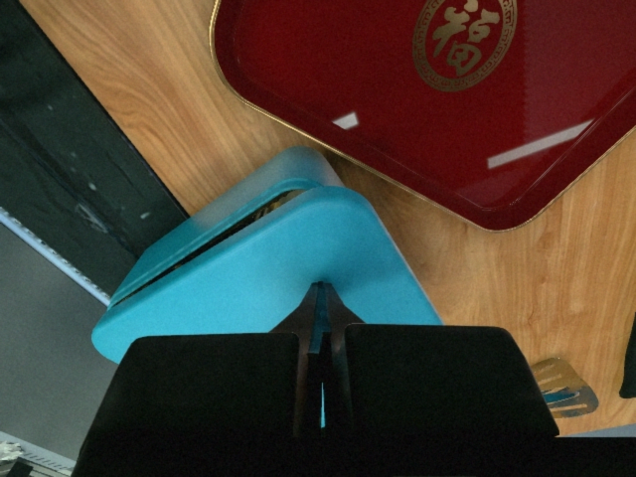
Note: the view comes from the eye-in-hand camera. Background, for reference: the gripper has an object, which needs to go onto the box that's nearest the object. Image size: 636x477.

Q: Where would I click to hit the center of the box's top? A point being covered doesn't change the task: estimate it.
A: (279, 331)
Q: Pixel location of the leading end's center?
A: (296, 346)
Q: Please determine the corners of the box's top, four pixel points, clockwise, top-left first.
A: (93, 313), (307, 170), (440, 346), (266, 412)
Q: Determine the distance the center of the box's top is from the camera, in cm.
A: 23.4 cm
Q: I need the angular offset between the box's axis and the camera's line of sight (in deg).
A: 53°
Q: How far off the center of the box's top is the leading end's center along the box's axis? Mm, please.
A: 18.2 mm
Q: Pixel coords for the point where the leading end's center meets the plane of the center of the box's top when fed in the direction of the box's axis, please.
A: (296, 324)
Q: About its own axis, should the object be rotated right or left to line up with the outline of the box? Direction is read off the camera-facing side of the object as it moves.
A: left
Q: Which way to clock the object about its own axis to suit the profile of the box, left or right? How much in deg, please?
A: left, 2°
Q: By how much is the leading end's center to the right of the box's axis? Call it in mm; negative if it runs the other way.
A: 12.2
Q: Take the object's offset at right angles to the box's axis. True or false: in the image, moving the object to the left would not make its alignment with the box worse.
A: True
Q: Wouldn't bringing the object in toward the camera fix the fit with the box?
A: No
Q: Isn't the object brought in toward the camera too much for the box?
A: Yes
